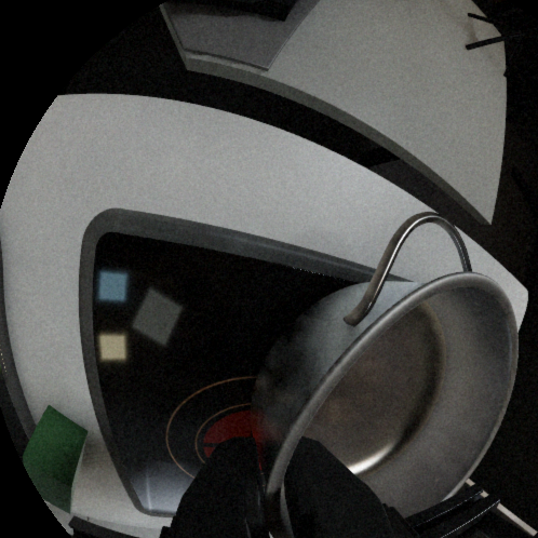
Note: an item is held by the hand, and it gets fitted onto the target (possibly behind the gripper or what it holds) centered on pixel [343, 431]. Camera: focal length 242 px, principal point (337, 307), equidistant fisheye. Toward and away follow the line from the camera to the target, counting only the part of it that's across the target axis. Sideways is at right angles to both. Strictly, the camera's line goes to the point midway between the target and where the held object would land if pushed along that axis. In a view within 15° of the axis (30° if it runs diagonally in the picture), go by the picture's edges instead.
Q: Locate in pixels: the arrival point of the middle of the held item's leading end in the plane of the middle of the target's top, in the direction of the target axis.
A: (349, 381)
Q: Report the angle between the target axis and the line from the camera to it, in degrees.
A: 56
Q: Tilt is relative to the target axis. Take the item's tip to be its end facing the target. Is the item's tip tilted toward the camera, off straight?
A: No.
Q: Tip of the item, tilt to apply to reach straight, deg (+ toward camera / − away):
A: 8°
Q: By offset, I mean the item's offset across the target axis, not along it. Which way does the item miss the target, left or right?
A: right
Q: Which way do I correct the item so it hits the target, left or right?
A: left
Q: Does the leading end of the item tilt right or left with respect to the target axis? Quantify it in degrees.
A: 5 deg left
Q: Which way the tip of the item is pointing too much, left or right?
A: It points too much to the left.
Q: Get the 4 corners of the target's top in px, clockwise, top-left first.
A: (98, 226), (492, 320), (415, 467), (145, 512)
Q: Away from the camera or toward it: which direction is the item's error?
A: Toward the camera.
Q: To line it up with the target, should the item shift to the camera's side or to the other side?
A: the other side
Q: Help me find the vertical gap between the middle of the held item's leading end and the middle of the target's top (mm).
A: 11.1
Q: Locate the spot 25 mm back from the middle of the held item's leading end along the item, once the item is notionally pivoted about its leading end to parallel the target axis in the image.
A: (391, 425)
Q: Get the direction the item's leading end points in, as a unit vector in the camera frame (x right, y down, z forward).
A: [-0.47, -0.15, 0.87]
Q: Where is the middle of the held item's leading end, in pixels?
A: (360, 393)
